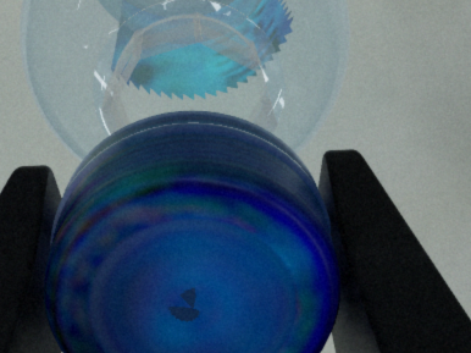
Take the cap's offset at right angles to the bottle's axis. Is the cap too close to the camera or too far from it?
Too far
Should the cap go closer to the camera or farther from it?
Closer
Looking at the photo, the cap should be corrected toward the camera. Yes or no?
Yes
